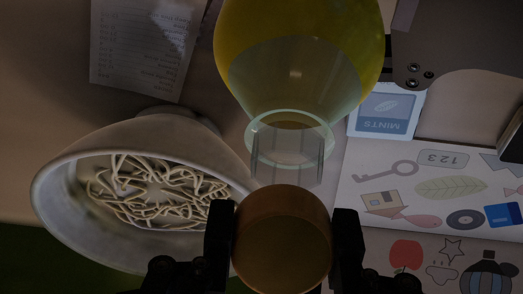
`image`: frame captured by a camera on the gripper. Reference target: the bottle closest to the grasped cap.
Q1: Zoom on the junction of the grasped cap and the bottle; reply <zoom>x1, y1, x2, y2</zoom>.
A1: <zoom>210, 74, 430, 294</zoom>
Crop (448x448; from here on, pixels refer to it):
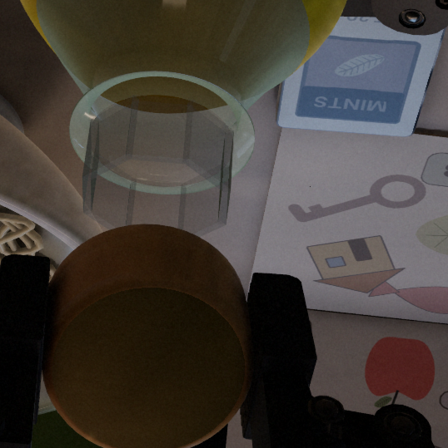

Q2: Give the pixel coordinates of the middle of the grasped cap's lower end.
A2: (144, 313)

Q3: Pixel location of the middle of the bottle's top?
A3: (155, 201)

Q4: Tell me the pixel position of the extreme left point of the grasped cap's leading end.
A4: (43, 307)

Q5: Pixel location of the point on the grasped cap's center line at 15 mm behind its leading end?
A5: (148, 367)

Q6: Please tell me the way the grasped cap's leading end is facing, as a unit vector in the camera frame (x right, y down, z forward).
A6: [0.00, -0.38, 0.92]

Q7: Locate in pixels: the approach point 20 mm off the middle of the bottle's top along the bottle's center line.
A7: (145, 304)

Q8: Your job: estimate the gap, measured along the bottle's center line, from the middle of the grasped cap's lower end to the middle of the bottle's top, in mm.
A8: 21 mm

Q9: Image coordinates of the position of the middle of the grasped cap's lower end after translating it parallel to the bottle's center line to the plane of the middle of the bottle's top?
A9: (155, 202)

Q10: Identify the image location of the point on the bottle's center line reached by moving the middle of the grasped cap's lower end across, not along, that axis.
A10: (144, 312)

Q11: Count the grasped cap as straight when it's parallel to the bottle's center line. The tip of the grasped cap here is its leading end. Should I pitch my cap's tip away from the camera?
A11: No.

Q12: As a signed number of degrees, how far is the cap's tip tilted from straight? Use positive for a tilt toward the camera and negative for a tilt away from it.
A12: -29°

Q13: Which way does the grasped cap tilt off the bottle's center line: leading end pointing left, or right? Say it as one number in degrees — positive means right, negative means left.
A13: -5

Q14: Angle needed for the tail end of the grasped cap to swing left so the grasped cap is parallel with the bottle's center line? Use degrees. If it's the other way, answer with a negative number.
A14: 5

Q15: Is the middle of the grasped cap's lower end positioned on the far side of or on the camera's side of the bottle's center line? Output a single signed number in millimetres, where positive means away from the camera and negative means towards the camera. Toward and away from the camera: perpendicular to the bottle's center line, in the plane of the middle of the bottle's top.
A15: 0

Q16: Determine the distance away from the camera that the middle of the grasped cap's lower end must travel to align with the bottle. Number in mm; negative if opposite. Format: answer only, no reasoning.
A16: 0

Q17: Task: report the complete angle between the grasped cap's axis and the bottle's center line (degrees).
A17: 29 deg
